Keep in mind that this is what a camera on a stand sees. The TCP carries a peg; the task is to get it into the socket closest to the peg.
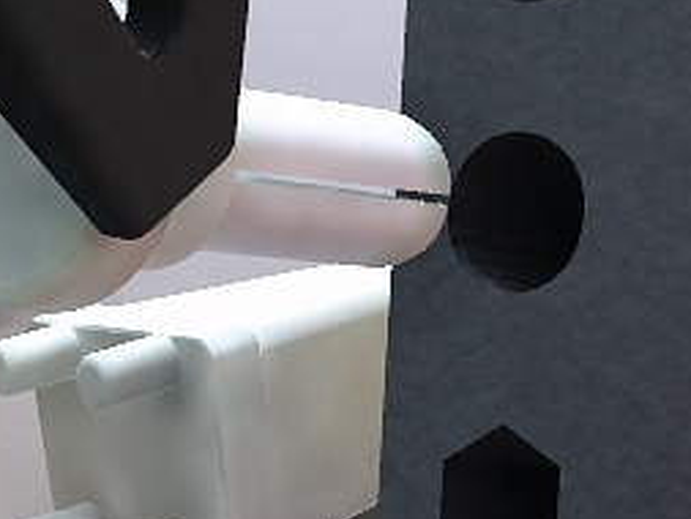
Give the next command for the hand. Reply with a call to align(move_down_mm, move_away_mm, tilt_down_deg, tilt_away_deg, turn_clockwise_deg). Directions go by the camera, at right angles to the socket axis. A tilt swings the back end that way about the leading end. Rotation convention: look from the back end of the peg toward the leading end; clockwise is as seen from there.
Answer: align(0.4, -0.1, -1, 0, 0)
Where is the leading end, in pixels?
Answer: [397, 191]
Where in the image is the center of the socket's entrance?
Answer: [515, 212]
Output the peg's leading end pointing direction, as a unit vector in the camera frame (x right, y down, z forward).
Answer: [0.58, 0.05, 0.81]
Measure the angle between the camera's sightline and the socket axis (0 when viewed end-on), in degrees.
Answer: 34°
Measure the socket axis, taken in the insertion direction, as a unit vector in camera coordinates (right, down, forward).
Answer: [0.57, 0.06, 0.82]
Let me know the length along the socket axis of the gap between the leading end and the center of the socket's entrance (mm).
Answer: 19.6 mm
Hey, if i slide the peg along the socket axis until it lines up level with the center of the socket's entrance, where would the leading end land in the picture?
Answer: [515, 208]
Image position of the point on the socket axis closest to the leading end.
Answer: [397, 195]
